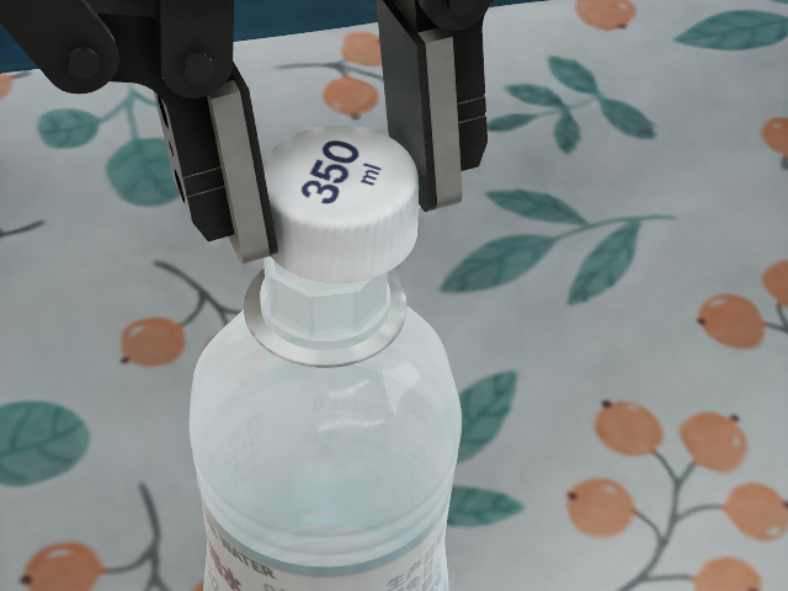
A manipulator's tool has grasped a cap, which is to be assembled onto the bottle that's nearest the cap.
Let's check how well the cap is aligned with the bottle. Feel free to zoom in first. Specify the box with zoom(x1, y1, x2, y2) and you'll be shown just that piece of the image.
zoom(220, 90, 510, 380)
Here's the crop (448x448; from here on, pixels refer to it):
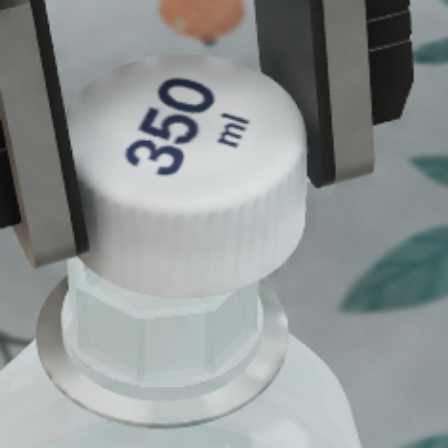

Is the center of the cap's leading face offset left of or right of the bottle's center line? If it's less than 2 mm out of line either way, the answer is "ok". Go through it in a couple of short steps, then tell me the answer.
Lower end at (184, 216), bottle at (161, 250)
Gap along the axis ≈ 6.3 mm
Pushed straight on, it lands at (184, 253)
Its miss has a component of 22.2 px right
Scale that way ≈ 8.06 px/mm
Offset = 22.2 / 8.06 = 2.8 mm
=> right

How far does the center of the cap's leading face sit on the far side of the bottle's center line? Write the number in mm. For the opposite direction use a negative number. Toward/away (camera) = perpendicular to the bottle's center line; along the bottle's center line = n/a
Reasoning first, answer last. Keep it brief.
Lower end at (184, 216), bottle at (161, 250)
Gap along the axis ≈ 6.3 mm
Pushed straight on, it lands at (184, 253)
Its miss has a component of 2.7 px toward the camera
Scale that way ≈ 5.59 px/mm
Offset = 2.7 / 5.59 = 0.5 mm
=> -0.5

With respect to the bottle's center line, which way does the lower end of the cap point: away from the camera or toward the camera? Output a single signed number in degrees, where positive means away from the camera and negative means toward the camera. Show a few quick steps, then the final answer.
If it were straight, the cap would be seen about 47° from end-on
It's seen about 48° from end-on
Its back end leans 48 - 47 = 1° away from the camera, so its lower end points toward the camera
=> -1
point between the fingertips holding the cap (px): (176, 140)
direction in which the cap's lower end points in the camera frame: [-0.01, 0.72, 0.69]
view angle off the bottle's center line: 46°
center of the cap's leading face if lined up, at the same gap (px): (161, 214)
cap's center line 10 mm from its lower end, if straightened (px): (184, 156)
